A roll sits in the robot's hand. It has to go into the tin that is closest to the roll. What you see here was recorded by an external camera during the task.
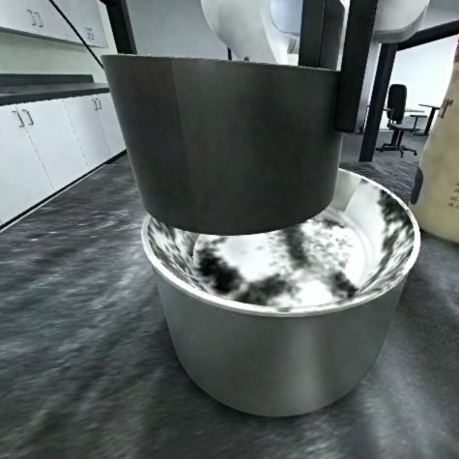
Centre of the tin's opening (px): [285, 199]
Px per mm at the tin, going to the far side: 1.0
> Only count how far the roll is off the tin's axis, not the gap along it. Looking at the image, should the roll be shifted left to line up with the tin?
No
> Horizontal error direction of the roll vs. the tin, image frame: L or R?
L
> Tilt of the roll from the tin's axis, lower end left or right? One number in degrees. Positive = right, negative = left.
1
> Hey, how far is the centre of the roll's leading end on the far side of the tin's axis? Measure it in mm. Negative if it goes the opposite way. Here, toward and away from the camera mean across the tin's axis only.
8.1
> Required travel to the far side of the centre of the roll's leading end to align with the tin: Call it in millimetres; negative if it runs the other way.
-8.1
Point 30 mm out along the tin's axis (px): [288, 137]
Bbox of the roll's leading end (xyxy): [141, 153, 334, 236]
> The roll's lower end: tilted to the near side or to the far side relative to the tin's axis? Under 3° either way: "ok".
ok
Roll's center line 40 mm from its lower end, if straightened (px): [242, 91]
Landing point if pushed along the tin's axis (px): [246, 192]
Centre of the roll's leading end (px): [245, 180]
